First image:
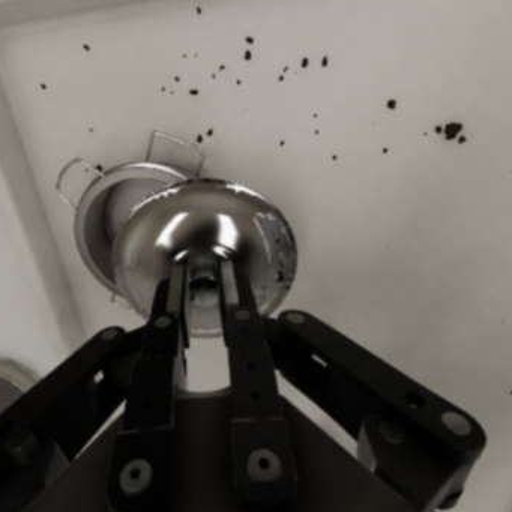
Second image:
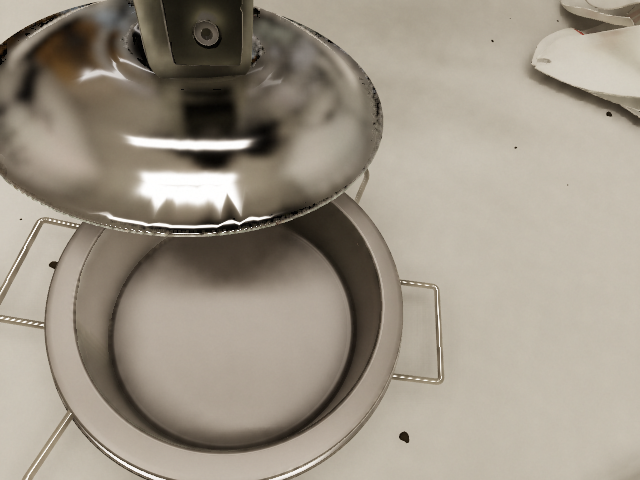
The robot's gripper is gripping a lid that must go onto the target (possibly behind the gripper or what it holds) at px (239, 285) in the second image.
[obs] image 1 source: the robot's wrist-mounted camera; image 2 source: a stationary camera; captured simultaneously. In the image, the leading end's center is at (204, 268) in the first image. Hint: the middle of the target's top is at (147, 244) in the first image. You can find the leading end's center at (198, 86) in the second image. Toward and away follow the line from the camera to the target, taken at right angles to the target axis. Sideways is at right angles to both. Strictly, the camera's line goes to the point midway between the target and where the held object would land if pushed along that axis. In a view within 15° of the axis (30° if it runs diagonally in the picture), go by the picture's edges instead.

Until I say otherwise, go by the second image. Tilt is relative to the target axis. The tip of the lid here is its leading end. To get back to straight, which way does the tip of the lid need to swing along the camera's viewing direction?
Away from the camera
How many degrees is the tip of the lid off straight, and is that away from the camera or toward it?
8°, toward the camera
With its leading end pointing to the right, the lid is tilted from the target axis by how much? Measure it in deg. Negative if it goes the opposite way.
-1
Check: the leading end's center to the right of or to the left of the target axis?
left
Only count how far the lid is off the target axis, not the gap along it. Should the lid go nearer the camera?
Yes
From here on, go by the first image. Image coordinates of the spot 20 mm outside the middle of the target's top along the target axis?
(137, 259)
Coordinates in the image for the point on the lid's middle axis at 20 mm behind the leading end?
(204, 290)
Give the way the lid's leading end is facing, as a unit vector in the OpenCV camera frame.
[0.00, -0.48, 0.88]
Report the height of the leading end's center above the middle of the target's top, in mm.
34.3 mm
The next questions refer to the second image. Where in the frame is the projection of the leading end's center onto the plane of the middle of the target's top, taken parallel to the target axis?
(206, 171)
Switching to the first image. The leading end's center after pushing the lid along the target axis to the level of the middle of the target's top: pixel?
(211, 240)
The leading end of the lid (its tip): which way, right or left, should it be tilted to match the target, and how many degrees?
Right, 8°
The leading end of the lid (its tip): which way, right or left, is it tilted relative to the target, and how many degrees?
Left, 8°
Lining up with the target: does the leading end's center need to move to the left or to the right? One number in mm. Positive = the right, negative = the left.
-35.7
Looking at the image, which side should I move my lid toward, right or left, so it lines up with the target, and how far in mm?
Left, 35.7 mm
